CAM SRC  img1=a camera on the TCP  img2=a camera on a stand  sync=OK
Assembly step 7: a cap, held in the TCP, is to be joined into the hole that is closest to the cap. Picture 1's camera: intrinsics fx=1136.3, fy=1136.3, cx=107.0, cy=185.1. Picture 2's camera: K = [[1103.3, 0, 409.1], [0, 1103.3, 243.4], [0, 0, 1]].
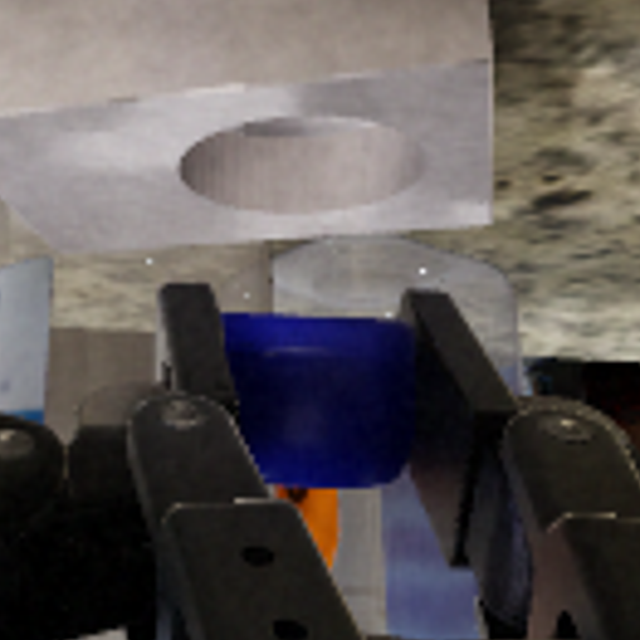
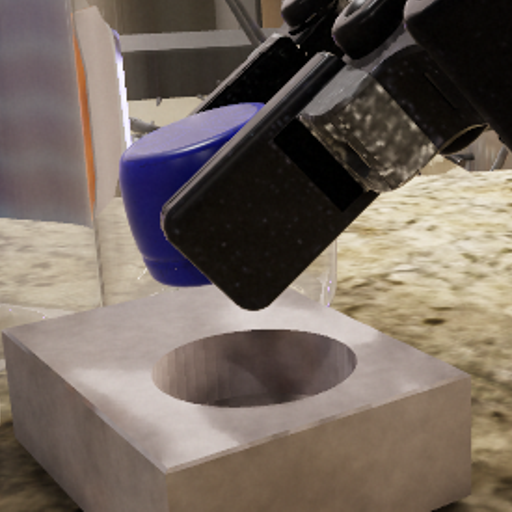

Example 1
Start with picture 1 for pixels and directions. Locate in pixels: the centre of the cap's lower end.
(305, 315)
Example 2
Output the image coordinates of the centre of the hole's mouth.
(300, 169)
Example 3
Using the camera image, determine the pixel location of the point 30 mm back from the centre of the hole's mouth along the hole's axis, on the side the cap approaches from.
(306, 368)
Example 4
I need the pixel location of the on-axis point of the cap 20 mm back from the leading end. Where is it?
(302, 457)
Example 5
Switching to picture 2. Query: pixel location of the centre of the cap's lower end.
(238, 250)
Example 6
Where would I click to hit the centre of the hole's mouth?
(255, 364)
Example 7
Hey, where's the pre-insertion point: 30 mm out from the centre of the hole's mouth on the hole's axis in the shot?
(245, 202)
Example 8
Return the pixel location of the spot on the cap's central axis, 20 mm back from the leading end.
(197, 143)
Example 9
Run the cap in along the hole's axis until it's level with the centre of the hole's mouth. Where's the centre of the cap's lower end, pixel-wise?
(245, 367)
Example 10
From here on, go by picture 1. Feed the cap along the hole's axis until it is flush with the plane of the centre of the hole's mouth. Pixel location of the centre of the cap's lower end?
(301, 174)
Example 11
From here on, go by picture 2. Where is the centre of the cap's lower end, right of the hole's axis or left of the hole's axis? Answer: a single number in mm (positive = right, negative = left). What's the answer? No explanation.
-2
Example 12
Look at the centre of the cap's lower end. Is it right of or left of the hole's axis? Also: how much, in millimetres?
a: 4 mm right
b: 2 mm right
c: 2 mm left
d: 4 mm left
c
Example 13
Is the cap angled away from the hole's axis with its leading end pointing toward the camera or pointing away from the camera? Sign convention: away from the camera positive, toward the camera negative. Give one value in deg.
3
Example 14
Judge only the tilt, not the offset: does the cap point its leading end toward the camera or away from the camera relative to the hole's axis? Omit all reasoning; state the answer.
away
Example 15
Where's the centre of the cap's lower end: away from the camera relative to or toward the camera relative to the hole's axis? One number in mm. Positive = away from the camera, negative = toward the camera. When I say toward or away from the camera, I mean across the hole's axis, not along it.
-1
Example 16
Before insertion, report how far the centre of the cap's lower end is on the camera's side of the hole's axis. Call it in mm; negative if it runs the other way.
1
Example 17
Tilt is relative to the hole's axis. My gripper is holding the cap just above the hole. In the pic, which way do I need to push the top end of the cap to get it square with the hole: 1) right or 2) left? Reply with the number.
1
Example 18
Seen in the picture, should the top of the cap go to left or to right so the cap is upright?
right
